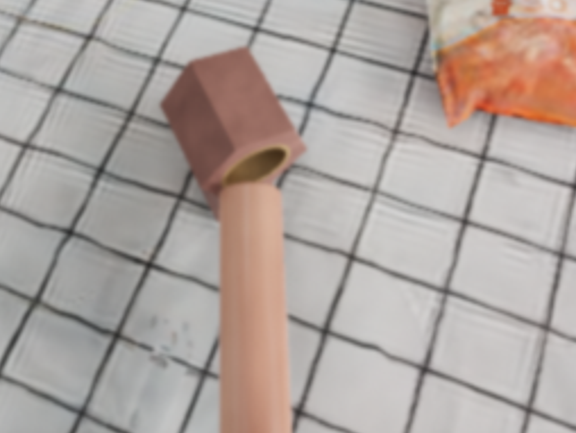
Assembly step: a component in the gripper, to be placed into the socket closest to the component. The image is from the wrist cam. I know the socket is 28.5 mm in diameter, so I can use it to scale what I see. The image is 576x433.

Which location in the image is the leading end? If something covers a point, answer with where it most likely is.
(250, 192)
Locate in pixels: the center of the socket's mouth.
(256, 168)
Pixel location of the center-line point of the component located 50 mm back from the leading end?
(252, 312)
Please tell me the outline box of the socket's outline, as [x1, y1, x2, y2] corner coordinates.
[225, 147, 286, 186]
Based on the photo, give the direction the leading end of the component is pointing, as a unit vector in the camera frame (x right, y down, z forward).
[-0.02, -0.95, 0.32]
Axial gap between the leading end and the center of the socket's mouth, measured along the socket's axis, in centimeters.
0.8 cm
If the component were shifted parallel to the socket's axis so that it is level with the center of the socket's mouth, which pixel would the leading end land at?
(242, 176)
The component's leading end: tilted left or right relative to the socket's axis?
Right
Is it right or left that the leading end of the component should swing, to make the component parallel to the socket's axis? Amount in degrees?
Left, 24°
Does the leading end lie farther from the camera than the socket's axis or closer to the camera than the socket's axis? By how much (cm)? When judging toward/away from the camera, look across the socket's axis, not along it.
Can't tell exactly from this view: probably between 0.5 cm closer and 0.6 cm farther. A closer look or another angle would help.
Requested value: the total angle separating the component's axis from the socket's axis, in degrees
25°
